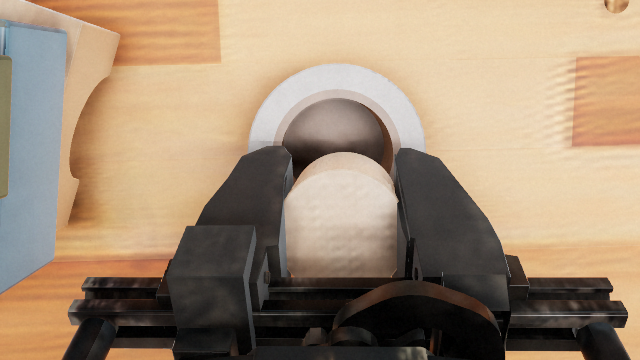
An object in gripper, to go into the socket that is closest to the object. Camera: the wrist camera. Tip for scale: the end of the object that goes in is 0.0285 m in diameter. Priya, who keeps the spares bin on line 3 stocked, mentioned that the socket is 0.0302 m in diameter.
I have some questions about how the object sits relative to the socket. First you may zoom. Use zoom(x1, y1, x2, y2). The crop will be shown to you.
zoom(140, 0, 500, 360)
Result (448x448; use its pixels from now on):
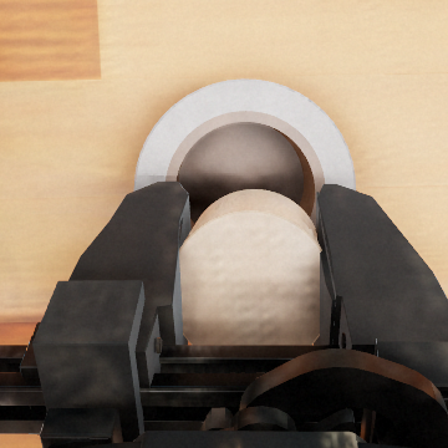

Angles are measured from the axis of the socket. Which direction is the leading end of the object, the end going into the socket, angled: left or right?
right

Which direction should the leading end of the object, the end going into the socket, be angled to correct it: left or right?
left

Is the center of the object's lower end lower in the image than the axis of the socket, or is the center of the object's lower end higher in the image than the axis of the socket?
Lower

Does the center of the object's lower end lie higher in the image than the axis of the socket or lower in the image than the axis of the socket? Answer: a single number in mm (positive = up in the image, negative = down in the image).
-12.9

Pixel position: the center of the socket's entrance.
[245, 192]

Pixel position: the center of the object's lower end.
[254, 254]

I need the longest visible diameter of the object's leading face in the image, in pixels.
133

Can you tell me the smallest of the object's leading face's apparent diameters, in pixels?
129

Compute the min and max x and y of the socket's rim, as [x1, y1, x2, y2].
[175, 122, 314, 261]

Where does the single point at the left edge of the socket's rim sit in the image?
[174, 192]

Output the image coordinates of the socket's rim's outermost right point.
[315, 192]

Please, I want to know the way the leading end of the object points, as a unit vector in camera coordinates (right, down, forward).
[0.07, -0.16, 0.99]

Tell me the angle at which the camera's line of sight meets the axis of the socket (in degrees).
8

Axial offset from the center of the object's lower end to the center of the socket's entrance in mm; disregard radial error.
Can't tell exactly when looking along the axis: about 0 to 11 mm. A look from the side would settle it.

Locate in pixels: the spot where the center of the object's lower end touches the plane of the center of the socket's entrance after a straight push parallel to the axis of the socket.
[253, 251]

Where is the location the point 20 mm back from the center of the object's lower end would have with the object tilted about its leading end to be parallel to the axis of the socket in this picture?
[261, 277]
